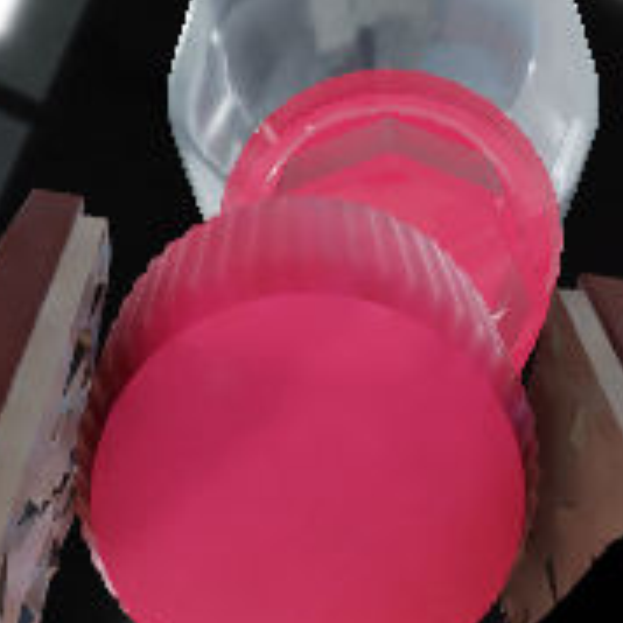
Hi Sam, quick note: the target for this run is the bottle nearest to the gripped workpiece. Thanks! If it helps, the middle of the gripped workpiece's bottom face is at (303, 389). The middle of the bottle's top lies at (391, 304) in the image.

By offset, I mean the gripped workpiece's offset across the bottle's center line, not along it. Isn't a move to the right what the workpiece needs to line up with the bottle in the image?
Yes
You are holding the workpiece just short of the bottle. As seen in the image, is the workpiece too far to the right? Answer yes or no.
No
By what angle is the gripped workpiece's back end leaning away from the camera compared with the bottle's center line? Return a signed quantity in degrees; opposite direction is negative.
-1
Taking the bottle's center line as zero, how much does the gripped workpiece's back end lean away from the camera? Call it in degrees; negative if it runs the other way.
-1
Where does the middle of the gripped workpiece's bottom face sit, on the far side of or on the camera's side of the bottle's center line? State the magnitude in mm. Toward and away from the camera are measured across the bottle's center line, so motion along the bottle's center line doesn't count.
Far side, 4.6 mm
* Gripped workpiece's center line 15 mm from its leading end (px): (307, 493)
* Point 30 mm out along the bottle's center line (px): (403, 509)
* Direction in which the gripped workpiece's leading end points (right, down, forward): [0.00, -0.13, 0.99]
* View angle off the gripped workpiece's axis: 25 degrees
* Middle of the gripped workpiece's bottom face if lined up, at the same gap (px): (393, 336)
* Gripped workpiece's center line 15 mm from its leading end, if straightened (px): (290, 496)
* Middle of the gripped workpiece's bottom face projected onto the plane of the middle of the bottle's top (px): (307, 354)
